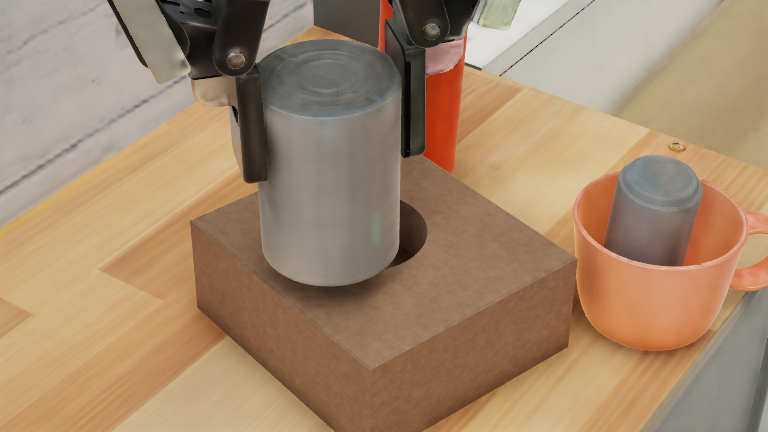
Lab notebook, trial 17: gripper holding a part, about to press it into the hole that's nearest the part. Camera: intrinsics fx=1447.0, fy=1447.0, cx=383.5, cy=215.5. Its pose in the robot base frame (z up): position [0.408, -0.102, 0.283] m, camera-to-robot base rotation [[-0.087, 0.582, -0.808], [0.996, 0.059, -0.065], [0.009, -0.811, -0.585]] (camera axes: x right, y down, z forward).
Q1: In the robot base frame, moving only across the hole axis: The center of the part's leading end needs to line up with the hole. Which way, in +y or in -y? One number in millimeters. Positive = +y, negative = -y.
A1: +6.9
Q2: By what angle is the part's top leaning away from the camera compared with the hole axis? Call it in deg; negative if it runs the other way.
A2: -1
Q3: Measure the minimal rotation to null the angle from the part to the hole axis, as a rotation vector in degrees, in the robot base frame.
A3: [0, -1, 0]
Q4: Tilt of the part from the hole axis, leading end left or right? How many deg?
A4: 0°
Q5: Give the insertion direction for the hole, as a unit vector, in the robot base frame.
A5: [0.00, 0.00, -1.00]
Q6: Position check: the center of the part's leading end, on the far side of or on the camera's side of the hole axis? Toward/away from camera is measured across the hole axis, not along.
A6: camera's side
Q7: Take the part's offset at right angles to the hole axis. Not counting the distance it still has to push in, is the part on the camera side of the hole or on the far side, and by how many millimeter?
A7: On the camera side, 23.4 mm.
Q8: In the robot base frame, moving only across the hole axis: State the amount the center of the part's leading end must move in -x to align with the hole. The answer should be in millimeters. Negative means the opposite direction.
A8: +24.3
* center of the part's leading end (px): [330, 243]
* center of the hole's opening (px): [360, 230]
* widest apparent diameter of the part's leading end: 137 px
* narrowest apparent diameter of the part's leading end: 85 px
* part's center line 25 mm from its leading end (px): [328, 178]
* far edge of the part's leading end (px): [330, 202]
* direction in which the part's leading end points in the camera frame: [0.00, 0.80, 0.60]
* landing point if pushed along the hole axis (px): [331, 274]
